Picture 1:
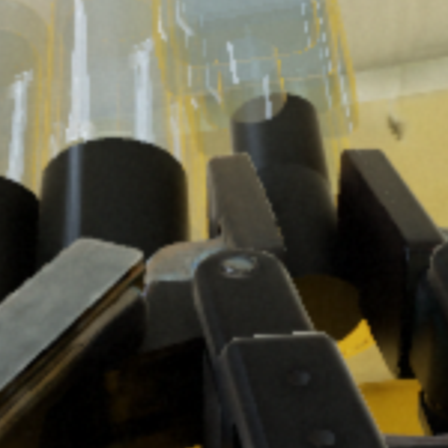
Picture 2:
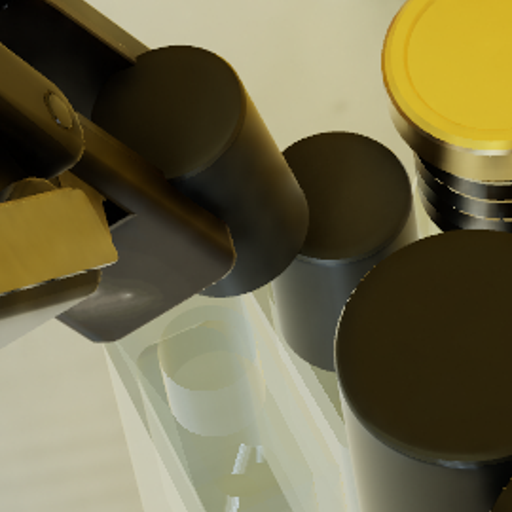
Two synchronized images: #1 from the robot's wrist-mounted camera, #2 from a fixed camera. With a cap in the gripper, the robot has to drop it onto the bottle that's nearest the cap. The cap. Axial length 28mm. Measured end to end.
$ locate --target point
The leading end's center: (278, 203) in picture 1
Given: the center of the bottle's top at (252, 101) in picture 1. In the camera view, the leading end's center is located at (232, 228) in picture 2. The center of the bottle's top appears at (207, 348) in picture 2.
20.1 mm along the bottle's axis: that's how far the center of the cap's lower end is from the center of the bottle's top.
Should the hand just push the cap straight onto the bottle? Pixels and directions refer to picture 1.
No. Swing the cap's tail end 4.2° left and 10.0° away from the camera, pivoting on its leading end. Shift the cap 2.2 mm left and 6.8 mm towards the camera. Then guide it straight on.
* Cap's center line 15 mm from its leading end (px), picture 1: (293, 261)
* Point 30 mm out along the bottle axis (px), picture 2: (180, 222)
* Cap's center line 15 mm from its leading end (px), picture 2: (196, 165)
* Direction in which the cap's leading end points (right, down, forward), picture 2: [0.29, 0.50, 0.82]
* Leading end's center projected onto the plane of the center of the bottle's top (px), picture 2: (249, 312)
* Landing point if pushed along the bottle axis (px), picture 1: (267, 122)
